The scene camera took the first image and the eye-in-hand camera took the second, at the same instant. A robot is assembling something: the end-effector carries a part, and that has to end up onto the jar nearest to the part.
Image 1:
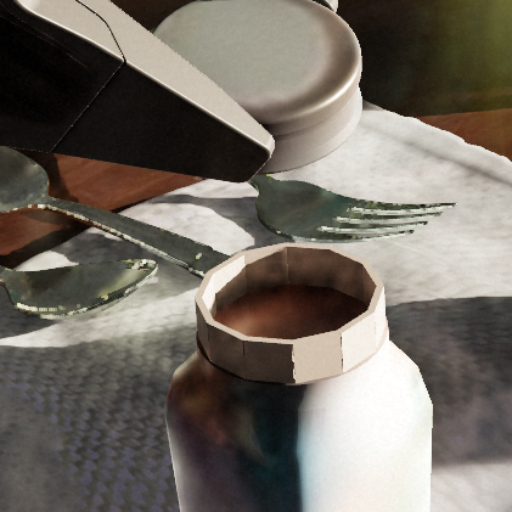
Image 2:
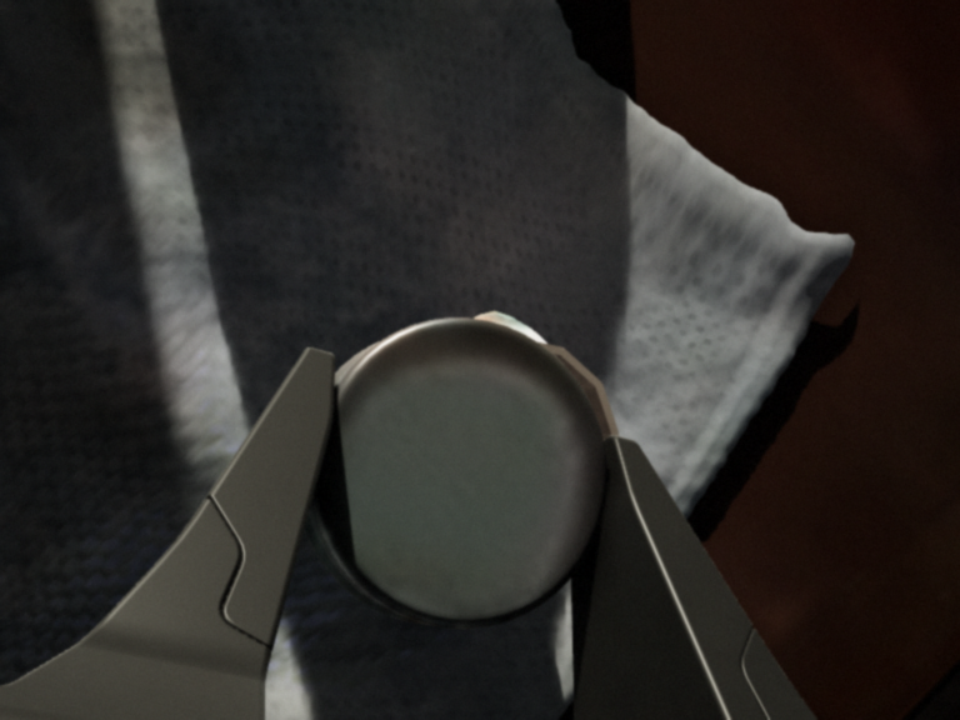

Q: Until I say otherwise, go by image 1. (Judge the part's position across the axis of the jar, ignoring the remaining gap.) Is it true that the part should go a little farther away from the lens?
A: No
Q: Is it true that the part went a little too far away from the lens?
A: Yes
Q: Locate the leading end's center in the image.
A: (251, 105)
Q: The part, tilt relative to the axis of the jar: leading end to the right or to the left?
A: left
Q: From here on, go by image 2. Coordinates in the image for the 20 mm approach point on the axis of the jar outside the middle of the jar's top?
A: (545, 435)
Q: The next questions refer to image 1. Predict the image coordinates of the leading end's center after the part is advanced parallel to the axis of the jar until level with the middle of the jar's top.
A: (261, 243)
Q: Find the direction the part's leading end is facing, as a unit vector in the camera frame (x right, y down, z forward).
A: [0.02, 0.77, 0.64]
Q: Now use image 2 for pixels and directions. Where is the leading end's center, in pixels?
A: (440, 474)
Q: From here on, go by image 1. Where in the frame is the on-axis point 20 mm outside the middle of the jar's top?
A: (283, 200)
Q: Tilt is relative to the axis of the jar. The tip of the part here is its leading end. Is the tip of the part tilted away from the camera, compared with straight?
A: Yes
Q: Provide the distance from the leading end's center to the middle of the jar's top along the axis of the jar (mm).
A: 30.7 mm
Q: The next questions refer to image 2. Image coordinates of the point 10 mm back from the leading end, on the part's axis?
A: (463, 470)
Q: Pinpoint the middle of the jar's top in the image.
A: (519, 438)
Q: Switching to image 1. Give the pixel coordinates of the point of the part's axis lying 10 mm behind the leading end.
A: (251, 64)
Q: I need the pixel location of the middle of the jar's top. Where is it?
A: (289, 291)
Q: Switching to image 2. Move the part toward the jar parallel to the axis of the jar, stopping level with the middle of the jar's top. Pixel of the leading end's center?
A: (416, 473)
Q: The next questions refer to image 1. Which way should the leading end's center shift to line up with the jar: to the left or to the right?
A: right
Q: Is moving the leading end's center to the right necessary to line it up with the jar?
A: yes
